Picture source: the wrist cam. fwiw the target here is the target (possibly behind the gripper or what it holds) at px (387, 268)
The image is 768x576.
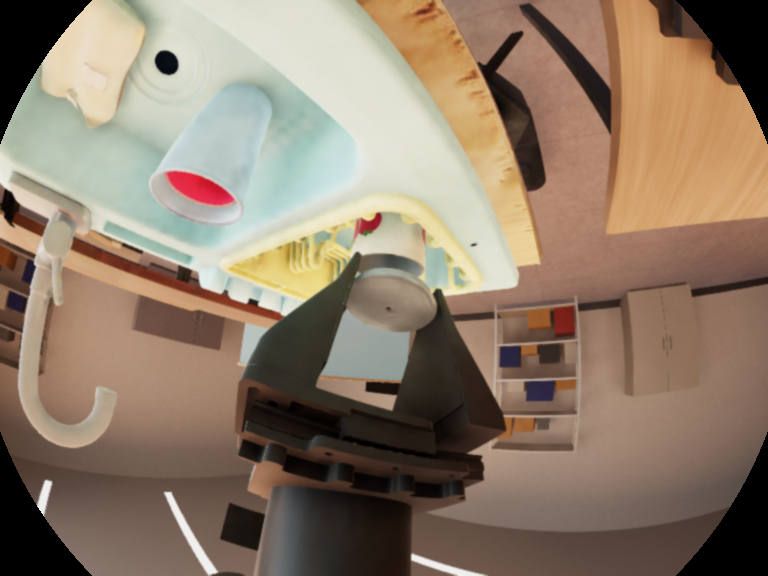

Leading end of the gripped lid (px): (391, 296)
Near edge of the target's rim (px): (387, 253)
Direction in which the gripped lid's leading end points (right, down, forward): [0.17, -0.76, 0.62]
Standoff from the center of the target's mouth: 22.7 mm
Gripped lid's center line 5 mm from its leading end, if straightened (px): (390, 305)
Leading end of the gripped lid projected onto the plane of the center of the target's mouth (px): (394, 254)

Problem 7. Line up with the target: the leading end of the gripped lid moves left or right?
Left

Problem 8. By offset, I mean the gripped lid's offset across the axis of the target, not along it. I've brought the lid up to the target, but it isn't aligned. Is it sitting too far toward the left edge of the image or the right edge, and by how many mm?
The right edge, 3.5 mm

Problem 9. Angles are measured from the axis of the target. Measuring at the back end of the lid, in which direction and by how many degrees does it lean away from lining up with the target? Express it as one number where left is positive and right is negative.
+6°

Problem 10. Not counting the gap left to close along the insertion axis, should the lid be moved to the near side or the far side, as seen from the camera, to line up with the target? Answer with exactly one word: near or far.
far

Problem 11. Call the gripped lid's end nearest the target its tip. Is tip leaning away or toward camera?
away

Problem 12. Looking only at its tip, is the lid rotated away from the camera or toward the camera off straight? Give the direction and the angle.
Away from the camera, 22°
